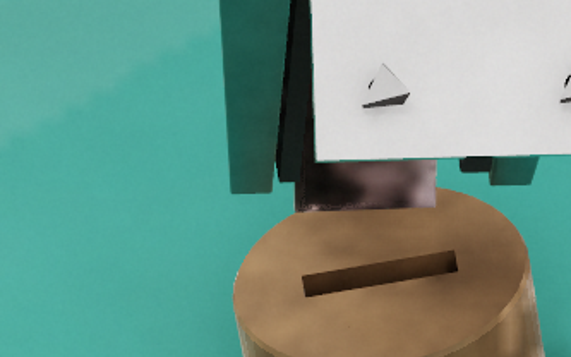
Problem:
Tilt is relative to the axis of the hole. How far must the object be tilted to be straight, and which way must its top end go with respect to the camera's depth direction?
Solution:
6.7 degrees, top end toward the camera
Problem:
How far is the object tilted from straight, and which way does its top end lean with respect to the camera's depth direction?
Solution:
6.7 degrees, top end away from the camera
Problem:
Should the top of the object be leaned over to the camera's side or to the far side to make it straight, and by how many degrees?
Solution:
To the camera's side, 6.7 degrees.
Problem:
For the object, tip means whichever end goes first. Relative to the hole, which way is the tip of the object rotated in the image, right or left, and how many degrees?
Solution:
Left, 9.4 degrees
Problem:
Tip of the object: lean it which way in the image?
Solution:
Right
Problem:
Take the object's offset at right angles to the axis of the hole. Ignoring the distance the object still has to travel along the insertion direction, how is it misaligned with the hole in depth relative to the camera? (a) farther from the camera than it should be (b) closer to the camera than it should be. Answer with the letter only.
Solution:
a
